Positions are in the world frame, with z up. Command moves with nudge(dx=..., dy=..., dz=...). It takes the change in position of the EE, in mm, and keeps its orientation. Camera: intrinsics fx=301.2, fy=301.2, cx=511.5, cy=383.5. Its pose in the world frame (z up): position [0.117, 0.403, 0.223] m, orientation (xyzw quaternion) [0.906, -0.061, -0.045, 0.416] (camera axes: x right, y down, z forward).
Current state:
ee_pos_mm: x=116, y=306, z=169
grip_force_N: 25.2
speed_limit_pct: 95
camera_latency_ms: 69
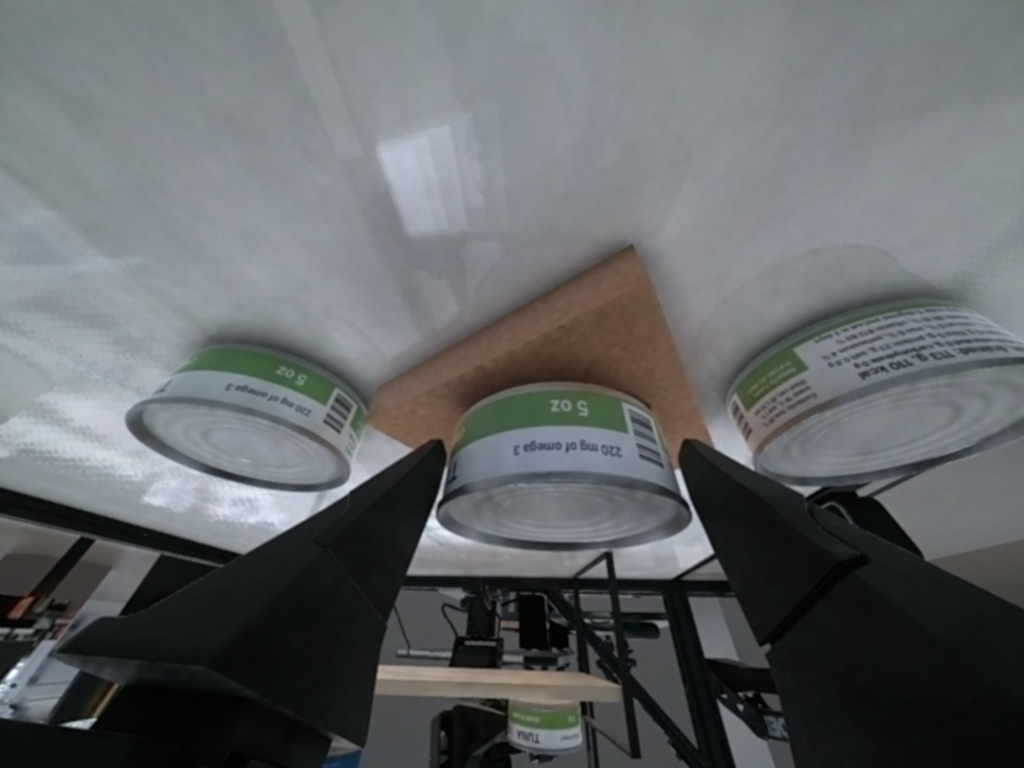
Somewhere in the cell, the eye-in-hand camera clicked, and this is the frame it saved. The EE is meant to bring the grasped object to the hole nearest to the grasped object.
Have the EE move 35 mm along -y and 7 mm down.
nudge(dx=0, dy=-35, dz=-7)
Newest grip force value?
25.2 N
